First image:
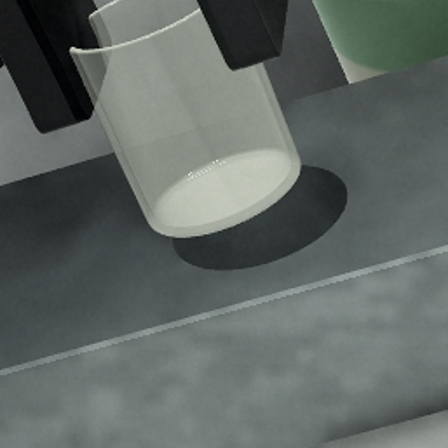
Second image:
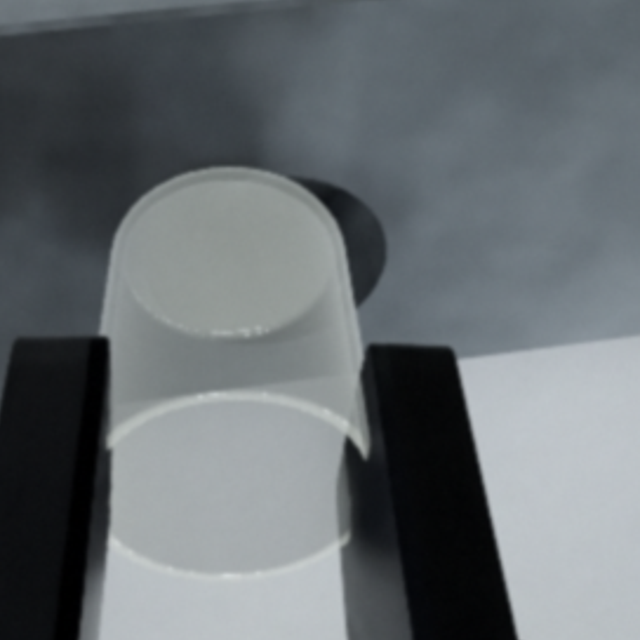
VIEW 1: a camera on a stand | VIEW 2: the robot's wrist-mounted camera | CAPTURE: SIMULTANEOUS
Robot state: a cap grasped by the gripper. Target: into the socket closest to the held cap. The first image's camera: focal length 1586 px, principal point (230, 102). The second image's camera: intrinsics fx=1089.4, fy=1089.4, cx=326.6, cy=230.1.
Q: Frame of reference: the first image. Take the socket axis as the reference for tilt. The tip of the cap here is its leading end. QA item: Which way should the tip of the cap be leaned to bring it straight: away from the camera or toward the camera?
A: The tip should be leaned 6° away from the camera.

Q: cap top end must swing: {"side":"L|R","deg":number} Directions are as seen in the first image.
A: {"side":"R","deg":3}

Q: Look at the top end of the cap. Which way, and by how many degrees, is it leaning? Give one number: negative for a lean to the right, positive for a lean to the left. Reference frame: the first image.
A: +3°

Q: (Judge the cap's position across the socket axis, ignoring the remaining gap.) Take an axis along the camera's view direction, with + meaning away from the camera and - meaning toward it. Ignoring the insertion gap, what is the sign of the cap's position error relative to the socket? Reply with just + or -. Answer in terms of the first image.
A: +

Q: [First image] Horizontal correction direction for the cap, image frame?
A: right
